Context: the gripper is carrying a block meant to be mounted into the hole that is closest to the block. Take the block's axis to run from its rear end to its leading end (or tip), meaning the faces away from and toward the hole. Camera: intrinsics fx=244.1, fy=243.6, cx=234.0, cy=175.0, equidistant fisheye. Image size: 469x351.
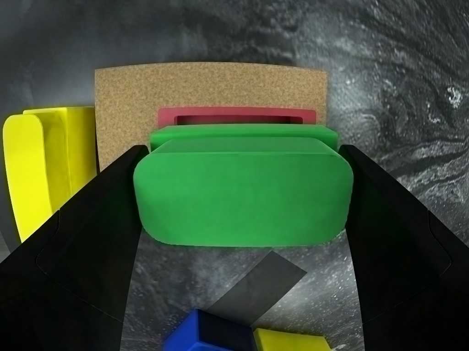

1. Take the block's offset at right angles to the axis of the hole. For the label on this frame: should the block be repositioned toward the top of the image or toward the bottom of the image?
Top

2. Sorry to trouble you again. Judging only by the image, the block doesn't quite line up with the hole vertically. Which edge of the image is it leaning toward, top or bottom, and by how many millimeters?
Bottom, 2.0 mm

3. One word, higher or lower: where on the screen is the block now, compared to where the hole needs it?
lower

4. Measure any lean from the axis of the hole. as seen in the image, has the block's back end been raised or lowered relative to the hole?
it's been lowered.

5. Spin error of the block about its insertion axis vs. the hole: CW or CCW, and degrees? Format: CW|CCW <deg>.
CCW 2

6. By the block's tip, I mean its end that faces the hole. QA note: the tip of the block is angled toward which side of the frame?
Right

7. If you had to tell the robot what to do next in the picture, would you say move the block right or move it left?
I'd say move it right.

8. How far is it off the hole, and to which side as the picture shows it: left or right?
2.6 mm to the left

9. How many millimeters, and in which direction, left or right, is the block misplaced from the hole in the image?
2.6 mm, left
